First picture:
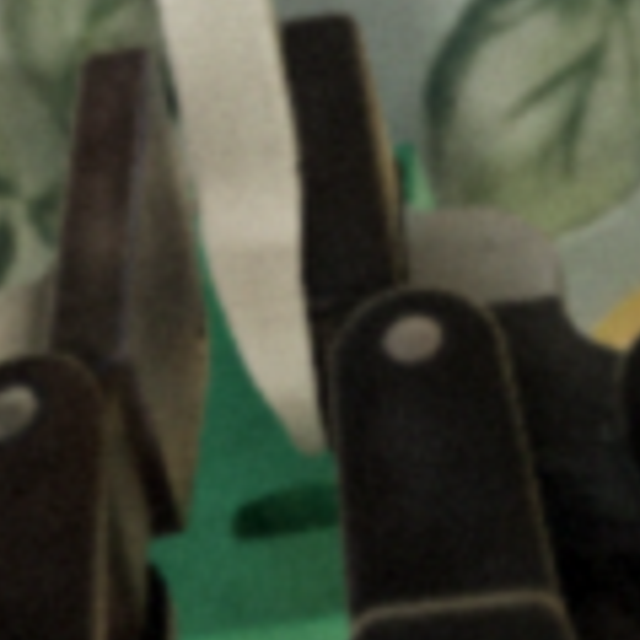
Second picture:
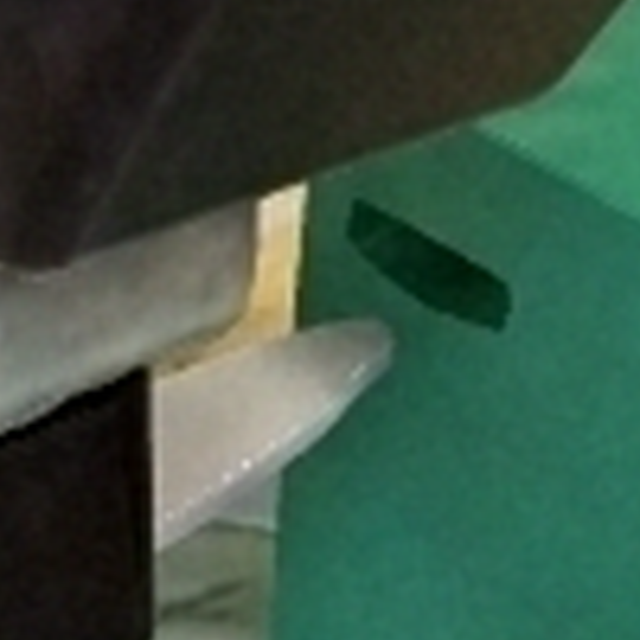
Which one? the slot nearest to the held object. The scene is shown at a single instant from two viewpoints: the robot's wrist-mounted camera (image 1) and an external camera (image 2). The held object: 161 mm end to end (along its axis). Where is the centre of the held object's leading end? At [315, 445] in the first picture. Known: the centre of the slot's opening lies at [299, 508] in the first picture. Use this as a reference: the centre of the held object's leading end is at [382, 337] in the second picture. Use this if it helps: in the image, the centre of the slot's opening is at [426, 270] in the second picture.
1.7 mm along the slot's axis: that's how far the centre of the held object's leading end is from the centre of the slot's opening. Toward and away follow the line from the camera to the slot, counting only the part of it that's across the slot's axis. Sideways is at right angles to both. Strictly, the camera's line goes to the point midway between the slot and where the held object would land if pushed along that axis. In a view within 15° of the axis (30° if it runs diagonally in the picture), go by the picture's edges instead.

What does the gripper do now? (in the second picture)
Tilt the held object's back end 4° down in the image and 5° toward the camera, pivoting on its leading end. Move the held object 2.2 mm up in the image and 5.9 mm toward the camera. Then push it straight in.
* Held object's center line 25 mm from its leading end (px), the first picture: [269, 253]
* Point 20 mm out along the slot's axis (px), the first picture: [239, 363]
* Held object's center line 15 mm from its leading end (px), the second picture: [220, 428]
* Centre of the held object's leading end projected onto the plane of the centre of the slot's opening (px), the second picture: [397, 327]
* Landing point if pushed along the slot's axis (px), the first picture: [320, 456]
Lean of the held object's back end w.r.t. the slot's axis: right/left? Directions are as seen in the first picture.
Right
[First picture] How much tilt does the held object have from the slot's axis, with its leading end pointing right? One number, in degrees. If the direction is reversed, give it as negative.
-7
